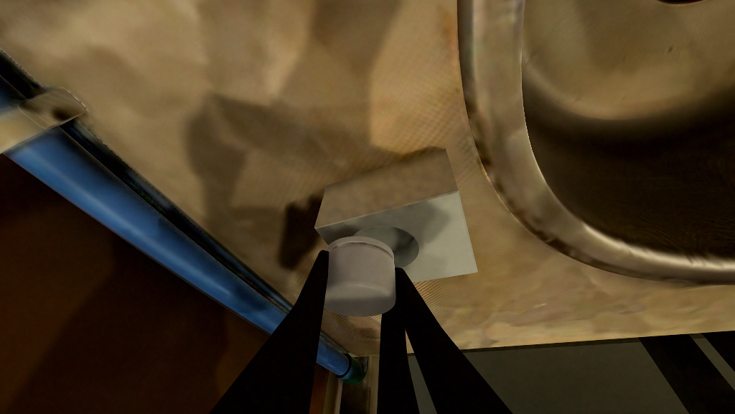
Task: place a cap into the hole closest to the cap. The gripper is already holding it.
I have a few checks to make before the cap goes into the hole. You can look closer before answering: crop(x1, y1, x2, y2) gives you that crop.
crop(230, 120, 470, 360)
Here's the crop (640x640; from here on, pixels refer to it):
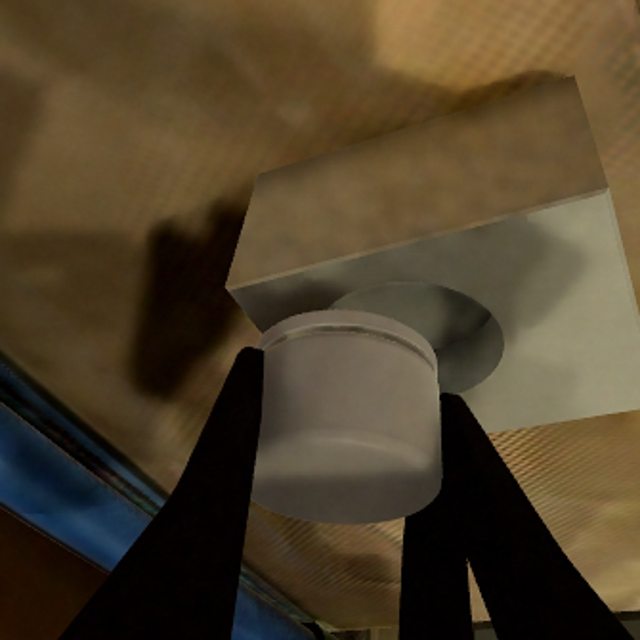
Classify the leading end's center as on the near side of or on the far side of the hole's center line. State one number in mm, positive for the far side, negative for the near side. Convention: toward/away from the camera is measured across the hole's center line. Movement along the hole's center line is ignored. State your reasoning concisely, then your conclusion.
Leading end at (345, 362), hole at (408, 347)
Gap along the axis ≈ 10.6 mm
Pushed straight in, it lands at (350, 314)
Its miss has a component of 28.0 px to the near side
Scale that way ≈ 3.51 px/mm
Offset = 28.0 / 3.51 = 8.0 mm
Answer: -8.0
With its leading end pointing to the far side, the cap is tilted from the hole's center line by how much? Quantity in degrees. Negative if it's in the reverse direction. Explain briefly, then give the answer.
If it were straight, the cap would be seen about 53° from end-on
It's seen about 58° from end-on
Its rear end leans 58 - 53 = 5° to the far side, so its leading end points to the near side
Answer: -5
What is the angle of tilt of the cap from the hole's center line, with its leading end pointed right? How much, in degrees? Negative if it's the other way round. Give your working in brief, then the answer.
Leading end at (345, 362)
20 mm back along its center line: (337, 479)
If it were straight, that would be at (333, 474)
The difference has a component of 4.1 px right
At about 6.77 px/mm, that's 4.1 / 6.77 = 0.6 mm
Its rear end leans asin(0.6 / 20) = 2° that way, so its leading end points left
Answer: -2
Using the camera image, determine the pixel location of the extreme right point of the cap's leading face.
(436, 366)
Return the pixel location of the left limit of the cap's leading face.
(254, 358)
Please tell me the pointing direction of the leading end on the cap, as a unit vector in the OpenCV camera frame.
[0.04, -0.73, 0.68]
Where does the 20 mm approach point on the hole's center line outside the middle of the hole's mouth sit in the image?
(405, 443)
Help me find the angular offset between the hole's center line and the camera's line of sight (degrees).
52
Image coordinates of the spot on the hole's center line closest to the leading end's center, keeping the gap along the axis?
(406, 395)
